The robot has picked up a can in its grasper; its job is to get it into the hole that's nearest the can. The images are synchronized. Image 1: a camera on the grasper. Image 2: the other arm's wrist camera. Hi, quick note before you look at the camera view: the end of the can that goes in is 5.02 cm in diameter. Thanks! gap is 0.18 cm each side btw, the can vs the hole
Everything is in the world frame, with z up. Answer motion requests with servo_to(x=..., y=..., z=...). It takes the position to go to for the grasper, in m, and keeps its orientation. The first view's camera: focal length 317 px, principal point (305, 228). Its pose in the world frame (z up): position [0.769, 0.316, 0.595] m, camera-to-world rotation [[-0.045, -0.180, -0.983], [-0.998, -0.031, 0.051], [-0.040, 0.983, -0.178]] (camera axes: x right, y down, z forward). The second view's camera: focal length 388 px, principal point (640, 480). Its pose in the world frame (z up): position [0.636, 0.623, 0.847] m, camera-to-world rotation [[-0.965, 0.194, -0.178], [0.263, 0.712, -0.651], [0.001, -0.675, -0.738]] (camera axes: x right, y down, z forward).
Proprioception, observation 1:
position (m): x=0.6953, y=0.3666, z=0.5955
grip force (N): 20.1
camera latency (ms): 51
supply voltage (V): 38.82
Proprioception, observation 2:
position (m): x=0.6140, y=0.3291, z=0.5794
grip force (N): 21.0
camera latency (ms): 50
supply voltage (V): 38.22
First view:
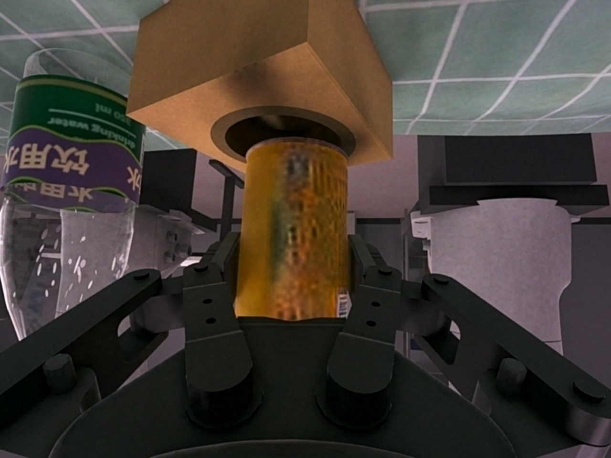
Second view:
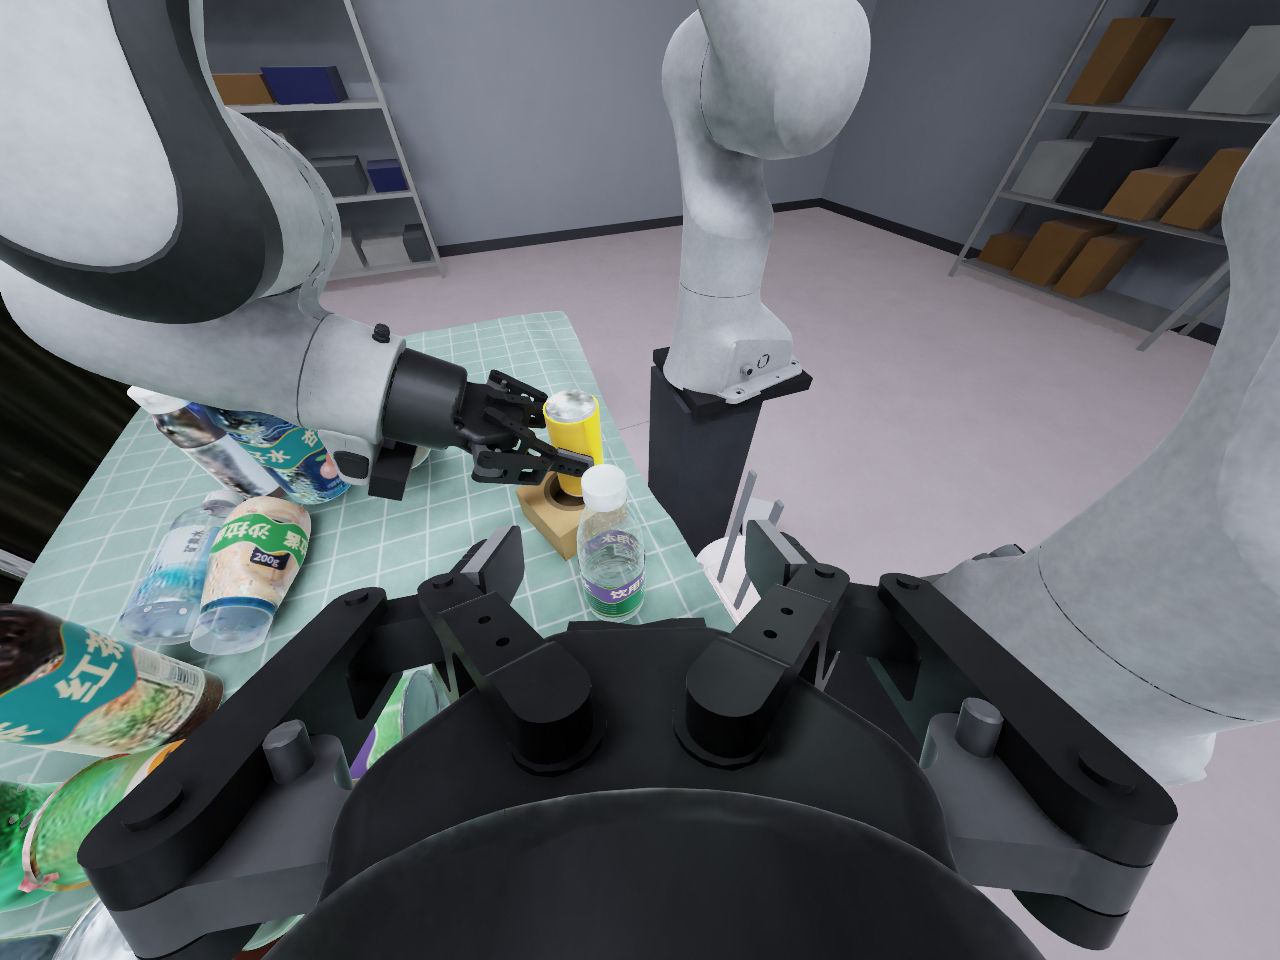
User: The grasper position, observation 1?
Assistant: x=0.6953, y=0.3666, z=0.5955

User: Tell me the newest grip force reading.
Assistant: 21.0 N

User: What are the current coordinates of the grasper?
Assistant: x=0.6140, y=0.3291, z=0.5794
